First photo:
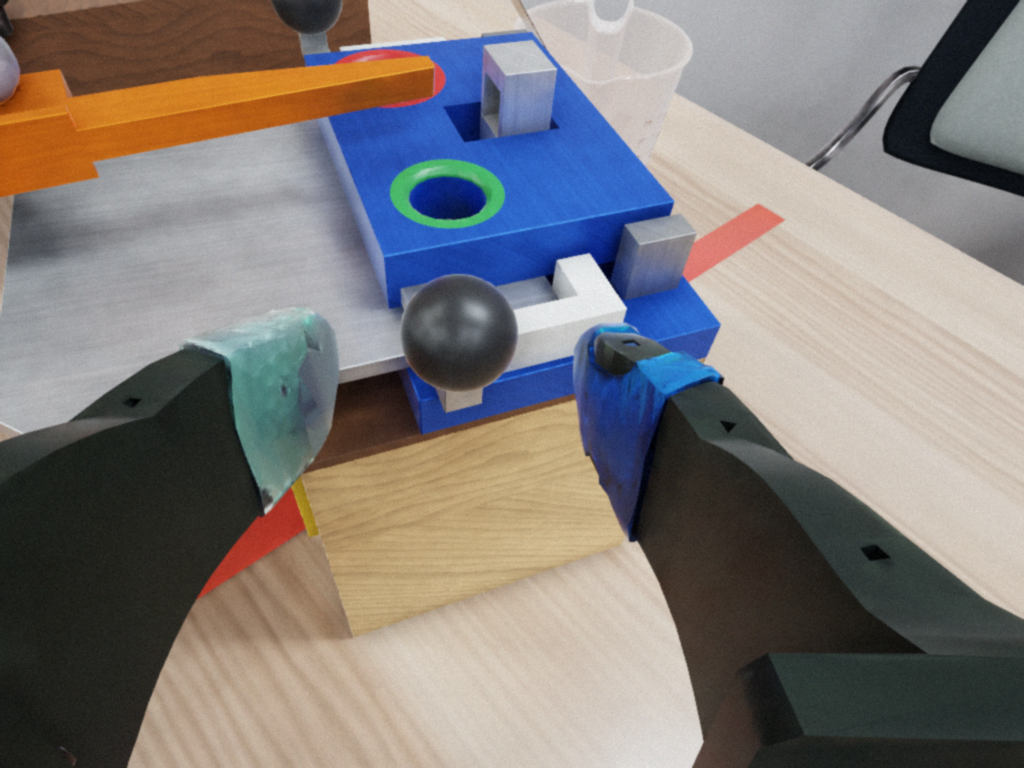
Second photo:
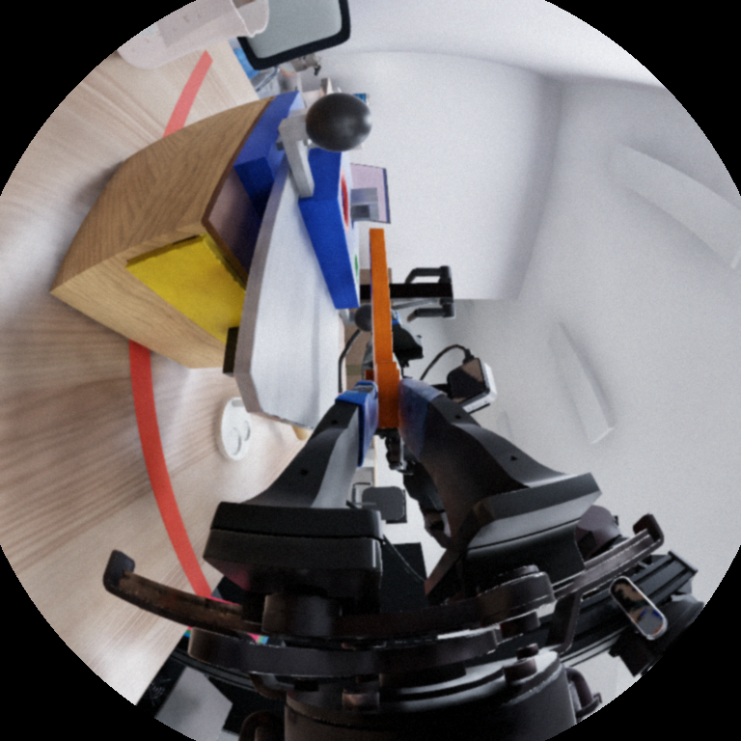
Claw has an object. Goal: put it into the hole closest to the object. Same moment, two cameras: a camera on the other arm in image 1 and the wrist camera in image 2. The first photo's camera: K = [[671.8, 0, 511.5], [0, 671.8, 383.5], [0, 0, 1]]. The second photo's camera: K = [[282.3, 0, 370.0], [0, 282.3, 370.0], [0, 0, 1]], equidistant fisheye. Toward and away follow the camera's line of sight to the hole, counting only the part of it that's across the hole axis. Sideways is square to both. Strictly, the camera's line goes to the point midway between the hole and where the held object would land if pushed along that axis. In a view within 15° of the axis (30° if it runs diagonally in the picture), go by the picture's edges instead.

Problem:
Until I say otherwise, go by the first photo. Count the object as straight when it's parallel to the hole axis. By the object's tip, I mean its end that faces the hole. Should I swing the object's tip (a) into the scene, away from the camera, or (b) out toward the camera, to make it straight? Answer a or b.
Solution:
b
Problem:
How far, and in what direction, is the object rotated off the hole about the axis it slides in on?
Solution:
6 degrees clockwise
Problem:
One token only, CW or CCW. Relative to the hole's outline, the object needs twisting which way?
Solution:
CCW
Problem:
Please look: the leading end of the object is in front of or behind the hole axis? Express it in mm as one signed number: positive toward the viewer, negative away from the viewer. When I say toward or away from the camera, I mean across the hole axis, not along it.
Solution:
5.0
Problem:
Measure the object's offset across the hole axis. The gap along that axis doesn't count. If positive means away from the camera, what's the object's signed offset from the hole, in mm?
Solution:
-5.0 mm
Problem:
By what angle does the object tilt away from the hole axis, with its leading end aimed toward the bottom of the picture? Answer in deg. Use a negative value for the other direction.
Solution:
-3
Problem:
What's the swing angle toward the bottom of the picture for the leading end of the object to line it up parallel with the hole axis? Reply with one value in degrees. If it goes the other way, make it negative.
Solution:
3
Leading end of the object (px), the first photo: [431, 75]
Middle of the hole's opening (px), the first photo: [492, 105]
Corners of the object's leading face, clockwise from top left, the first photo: [428, 54], [436, 66], [435, 96], [427, 84]
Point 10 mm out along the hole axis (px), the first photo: [456, 109]
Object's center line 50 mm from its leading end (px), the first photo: [222, 113]
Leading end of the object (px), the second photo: [376, 230]
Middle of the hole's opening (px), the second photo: [358, 212]
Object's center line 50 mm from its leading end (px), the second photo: [380, 312]
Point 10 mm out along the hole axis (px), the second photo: [358, 223]
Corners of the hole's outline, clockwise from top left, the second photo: [347, 206], [367, 205], [368, 217], [349, 218]
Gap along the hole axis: 16.4 mm
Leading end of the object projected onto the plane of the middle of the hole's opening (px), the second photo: [375, 211]
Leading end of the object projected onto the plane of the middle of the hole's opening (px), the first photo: [494, 68]
